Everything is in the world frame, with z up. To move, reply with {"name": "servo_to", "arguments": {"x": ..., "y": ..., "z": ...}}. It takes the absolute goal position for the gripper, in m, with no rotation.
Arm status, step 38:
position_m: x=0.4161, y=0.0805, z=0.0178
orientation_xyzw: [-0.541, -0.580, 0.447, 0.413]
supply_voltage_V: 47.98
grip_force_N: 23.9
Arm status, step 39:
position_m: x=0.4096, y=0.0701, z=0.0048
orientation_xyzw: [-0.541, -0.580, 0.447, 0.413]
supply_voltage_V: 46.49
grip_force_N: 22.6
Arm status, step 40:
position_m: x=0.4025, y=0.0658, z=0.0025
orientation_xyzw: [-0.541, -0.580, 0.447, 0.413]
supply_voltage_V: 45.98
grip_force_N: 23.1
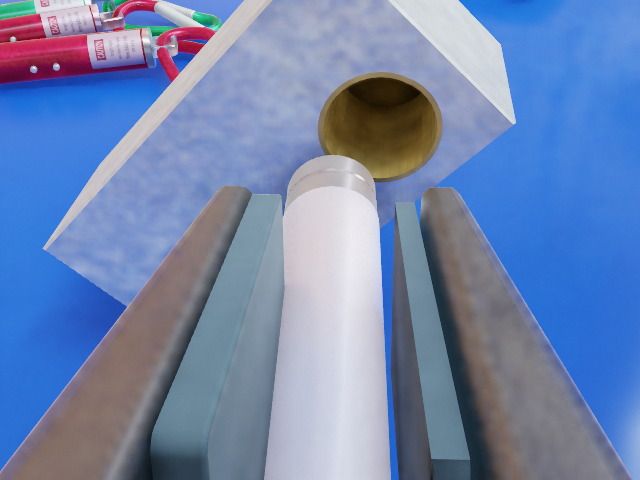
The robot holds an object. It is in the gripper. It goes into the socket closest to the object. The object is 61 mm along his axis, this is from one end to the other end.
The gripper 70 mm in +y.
{"name": "servo_to", "arguments": {"x": 0.4025, "y": 0.1358, "z": 0.0025}}

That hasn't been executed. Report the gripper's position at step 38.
x=0.4161, y=0.0805, z=0.0178
